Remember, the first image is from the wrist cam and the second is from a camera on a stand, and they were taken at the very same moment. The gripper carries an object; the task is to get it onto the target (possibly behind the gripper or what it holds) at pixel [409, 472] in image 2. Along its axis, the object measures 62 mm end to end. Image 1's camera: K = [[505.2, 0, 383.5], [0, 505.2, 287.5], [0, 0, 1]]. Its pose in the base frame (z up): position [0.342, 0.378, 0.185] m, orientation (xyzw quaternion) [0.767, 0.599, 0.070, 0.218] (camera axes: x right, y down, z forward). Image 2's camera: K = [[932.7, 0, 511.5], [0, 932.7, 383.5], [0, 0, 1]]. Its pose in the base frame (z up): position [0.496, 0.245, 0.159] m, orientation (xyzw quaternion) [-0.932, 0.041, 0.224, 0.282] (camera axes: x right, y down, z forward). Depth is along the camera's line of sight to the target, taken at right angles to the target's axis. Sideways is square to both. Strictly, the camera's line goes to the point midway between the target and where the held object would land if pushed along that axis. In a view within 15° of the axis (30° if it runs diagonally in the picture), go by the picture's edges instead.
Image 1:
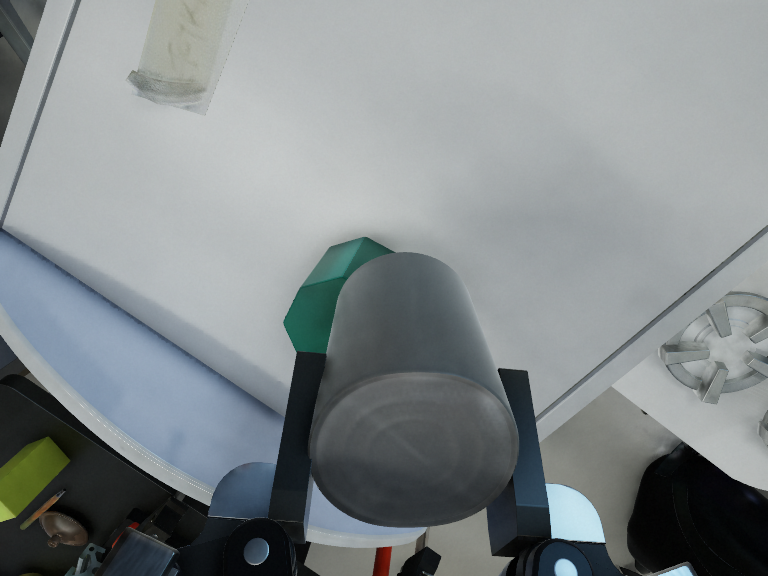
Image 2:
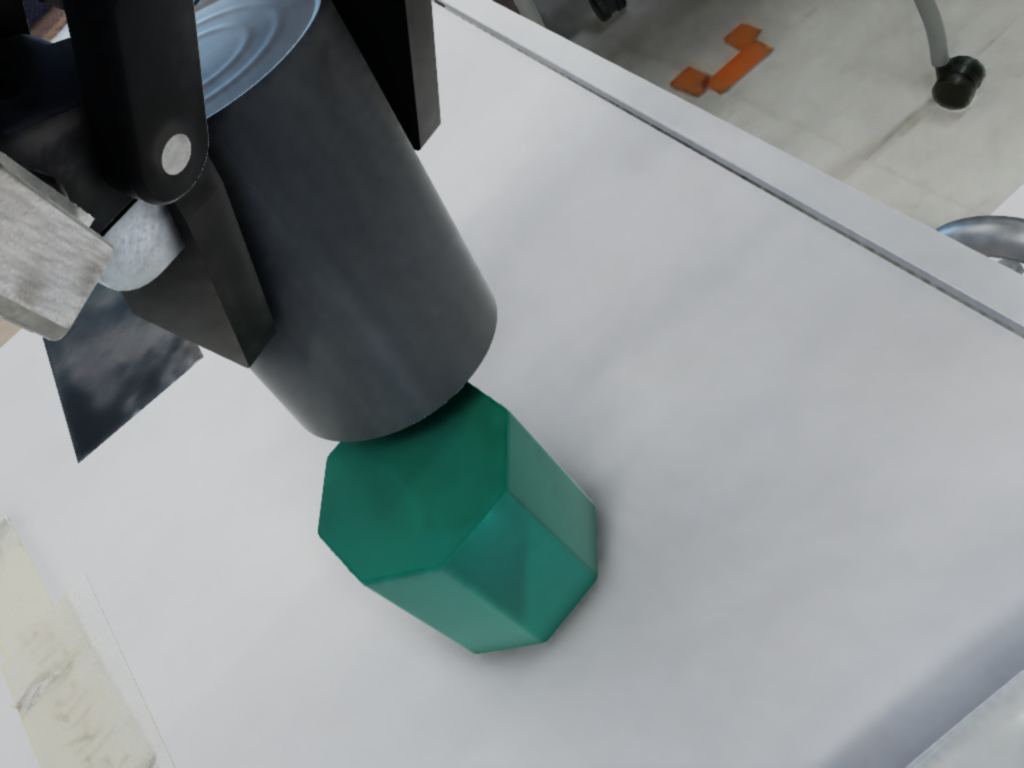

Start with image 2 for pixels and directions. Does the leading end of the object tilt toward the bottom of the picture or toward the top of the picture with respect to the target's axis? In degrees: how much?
8° down
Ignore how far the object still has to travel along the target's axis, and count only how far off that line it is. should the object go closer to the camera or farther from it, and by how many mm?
closer to the camera, 20.0 mm
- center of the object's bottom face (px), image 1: (403, 313)
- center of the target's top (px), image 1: (340, 331)
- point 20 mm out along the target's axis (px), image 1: (325, 363)
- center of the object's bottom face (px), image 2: (393, 351)
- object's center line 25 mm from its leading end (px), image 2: (323, 253)
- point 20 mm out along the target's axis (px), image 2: (342, 417)
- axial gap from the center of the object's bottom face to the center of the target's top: 4.1 mm
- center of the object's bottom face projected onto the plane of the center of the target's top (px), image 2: (404, 363)
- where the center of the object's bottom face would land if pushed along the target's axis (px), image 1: (405, 308)
